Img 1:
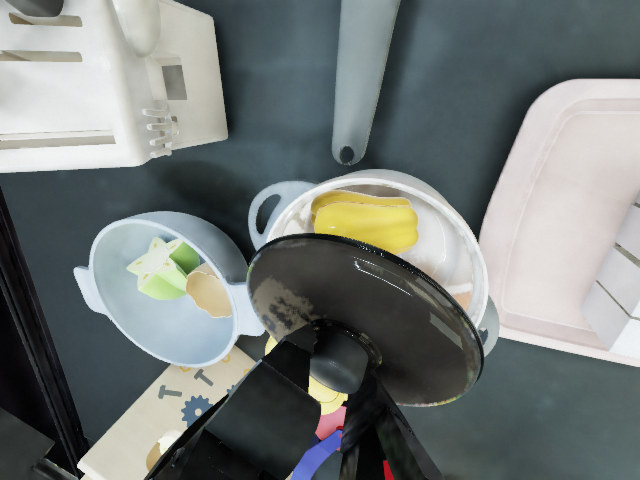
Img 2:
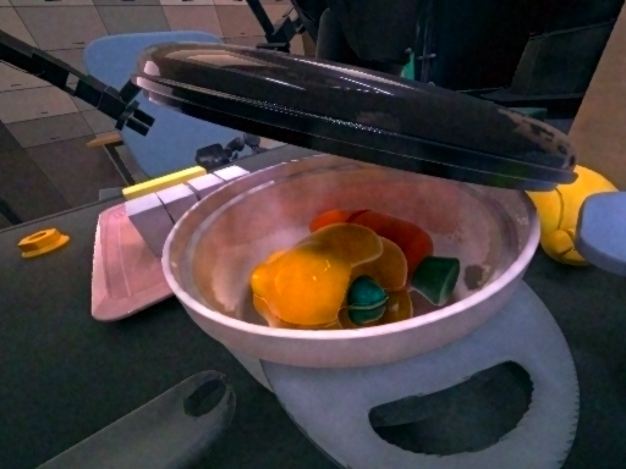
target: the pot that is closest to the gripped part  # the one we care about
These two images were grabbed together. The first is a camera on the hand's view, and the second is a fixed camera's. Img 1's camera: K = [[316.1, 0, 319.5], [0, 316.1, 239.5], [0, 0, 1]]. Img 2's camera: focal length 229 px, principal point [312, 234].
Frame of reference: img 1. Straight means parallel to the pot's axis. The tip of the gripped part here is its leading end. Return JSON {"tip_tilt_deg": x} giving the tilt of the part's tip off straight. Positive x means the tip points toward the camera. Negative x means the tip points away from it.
{"tip_tilt_deg": 20}
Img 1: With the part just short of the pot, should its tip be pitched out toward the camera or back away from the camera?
Back away from the camera
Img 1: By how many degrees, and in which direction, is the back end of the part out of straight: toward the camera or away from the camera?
20°, away from the camera
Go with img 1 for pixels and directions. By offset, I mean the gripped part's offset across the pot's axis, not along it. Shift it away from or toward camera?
Toward
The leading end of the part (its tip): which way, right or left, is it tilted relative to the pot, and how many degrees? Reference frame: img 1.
Right, 6°
